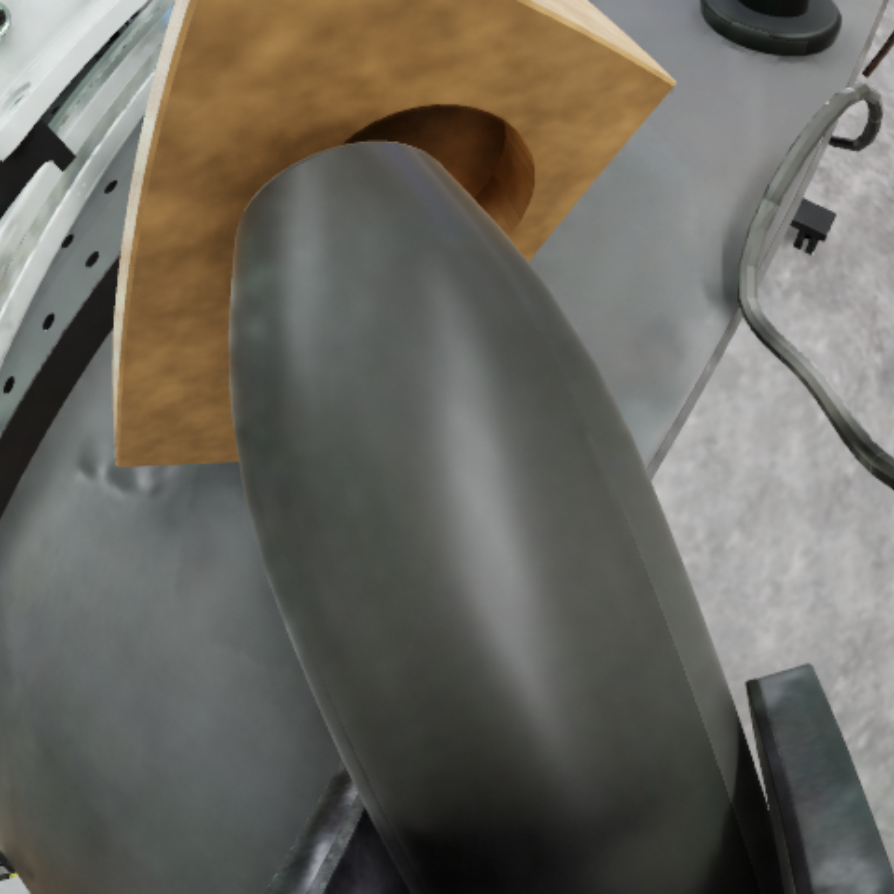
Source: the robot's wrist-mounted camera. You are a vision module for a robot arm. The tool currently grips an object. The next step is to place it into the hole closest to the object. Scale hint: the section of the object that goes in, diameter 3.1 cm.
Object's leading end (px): [339, 205]
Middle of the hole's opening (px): [423, 206]
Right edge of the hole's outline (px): [535, 170]
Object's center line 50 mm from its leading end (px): [498, 628]
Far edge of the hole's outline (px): [443, 278]
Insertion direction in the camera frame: [-0.34, -0.86, 0.39]
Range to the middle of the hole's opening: 8.2 cm
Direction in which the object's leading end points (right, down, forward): [-0.37, -0.92, 0.12]
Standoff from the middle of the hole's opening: 4 mm
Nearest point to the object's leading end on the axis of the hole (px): [432, 228]
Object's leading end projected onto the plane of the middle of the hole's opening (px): [333, 183]
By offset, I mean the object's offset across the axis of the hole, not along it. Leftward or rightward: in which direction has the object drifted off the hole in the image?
Leftward
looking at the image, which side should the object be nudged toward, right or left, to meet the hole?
right
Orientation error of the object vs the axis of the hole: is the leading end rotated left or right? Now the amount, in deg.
Left, 0.9°
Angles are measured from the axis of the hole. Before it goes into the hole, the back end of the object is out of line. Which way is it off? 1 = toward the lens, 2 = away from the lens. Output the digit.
2
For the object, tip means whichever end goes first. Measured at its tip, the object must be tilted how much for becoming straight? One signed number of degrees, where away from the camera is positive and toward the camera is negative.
+16.0°
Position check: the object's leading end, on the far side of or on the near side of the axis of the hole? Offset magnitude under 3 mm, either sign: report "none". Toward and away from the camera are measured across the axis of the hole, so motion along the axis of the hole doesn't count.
Near side
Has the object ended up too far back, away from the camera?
No
